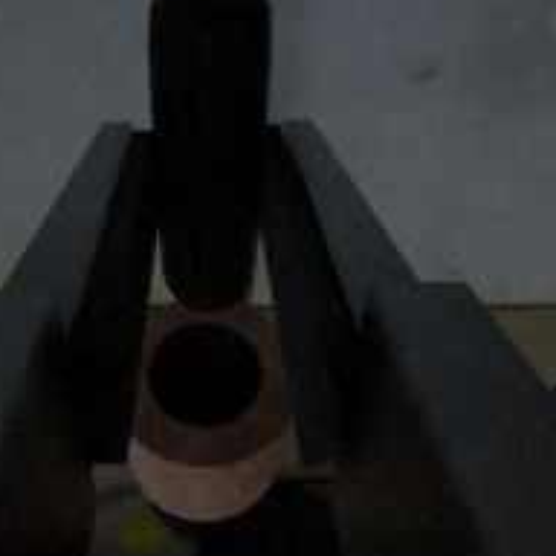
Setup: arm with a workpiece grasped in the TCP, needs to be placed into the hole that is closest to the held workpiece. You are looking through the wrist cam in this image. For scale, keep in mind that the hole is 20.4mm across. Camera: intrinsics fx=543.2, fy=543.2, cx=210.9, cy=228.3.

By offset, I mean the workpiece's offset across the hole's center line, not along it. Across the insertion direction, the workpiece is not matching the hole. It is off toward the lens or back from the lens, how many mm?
Back from the lens, 7 mm.
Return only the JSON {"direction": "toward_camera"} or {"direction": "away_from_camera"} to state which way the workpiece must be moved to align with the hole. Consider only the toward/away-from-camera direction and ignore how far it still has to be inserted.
{"direction": "toward_camera"}
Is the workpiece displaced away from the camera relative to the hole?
Yes
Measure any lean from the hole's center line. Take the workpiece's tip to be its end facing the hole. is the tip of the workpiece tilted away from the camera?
yes
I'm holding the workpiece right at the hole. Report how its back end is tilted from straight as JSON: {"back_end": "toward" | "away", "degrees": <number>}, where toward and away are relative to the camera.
{"back_end": "toward", "degrees": 2}
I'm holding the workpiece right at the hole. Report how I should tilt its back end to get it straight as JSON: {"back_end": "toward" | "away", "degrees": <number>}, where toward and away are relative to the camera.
{"back_end": "away", "degrees": 2}
